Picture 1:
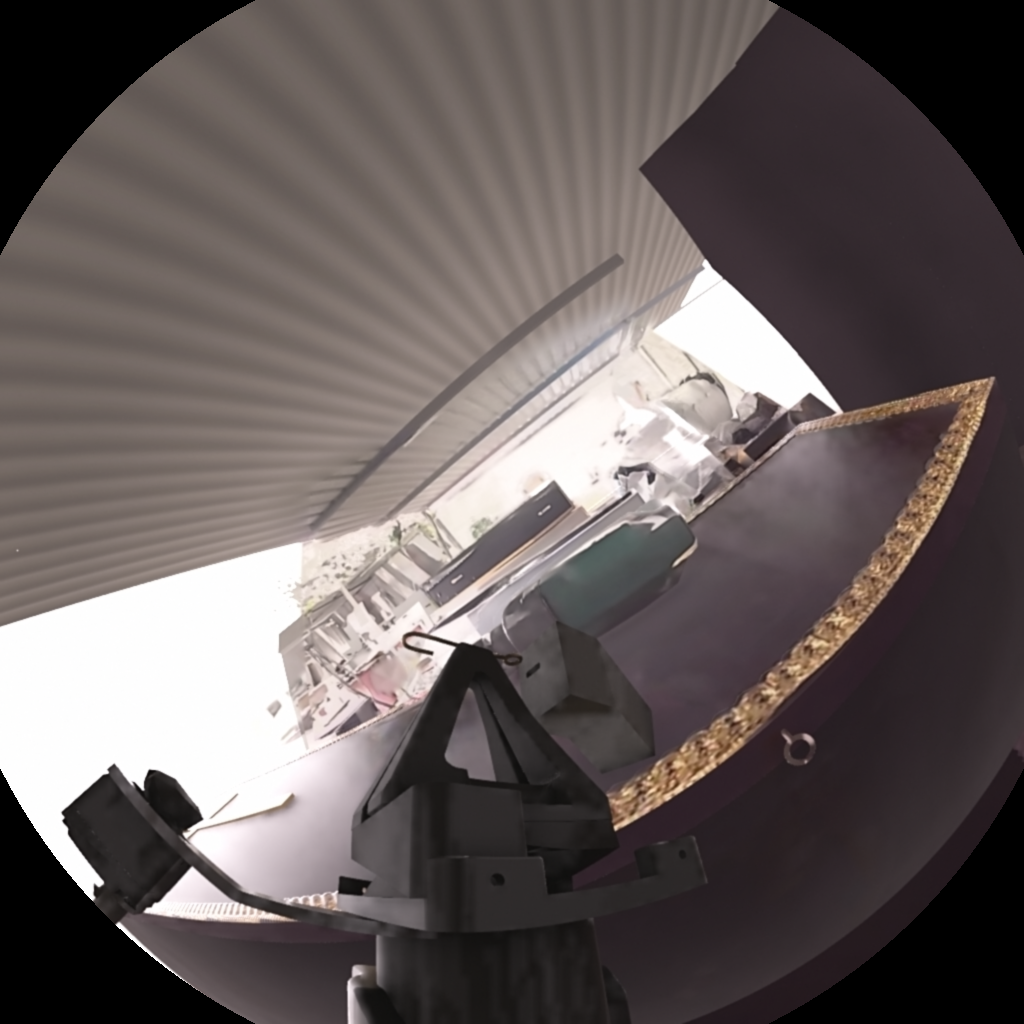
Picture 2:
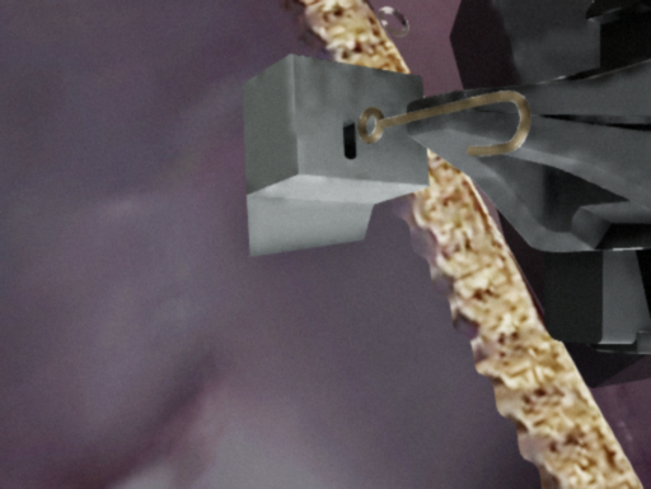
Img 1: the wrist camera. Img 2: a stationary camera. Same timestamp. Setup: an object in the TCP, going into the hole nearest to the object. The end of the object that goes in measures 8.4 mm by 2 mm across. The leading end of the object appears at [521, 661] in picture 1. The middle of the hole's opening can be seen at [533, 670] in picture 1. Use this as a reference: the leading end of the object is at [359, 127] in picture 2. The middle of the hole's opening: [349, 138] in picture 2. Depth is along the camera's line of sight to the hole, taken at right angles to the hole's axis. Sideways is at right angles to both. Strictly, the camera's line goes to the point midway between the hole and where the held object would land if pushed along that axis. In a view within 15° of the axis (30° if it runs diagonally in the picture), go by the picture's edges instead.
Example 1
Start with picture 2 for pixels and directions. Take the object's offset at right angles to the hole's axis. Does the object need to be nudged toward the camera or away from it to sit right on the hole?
Away from it
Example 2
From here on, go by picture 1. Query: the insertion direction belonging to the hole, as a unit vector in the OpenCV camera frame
[0.81, 0.47, 0.34]
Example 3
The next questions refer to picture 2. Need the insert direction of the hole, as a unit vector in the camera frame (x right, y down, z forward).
[-0.54, 0.14, 0.83]
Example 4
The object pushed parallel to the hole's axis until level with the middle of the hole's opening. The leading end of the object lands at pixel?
[343, 134]
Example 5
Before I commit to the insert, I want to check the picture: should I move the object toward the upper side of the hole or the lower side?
Move it toward the lower side in the picture.
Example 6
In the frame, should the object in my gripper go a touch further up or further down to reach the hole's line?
down
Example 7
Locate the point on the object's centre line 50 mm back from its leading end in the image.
[529, 98]
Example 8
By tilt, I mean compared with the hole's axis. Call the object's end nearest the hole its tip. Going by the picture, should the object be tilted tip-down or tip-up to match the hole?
tip-down
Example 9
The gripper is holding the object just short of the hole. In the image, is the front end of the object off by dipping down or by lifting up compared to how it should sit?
up
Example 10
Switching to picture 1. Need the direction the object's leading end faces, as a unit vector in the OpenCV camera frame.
[0.88, 0.34, 0.33]
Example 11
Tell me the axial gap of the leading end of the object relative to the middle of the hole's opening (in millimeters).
7 mm
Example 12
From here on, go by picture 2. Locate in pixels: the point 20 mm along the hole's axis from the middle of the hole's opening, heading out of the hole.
[401, 116]
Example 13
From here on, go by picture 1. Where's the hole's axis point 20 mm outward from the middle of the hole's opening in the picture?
[493, 655]
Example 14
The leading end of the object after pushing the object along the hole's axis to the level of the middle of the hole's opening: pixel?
[534, 666]
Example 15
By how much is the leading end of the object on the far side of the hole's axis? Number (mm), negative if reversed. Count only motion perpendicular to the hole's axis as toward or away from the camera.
+1
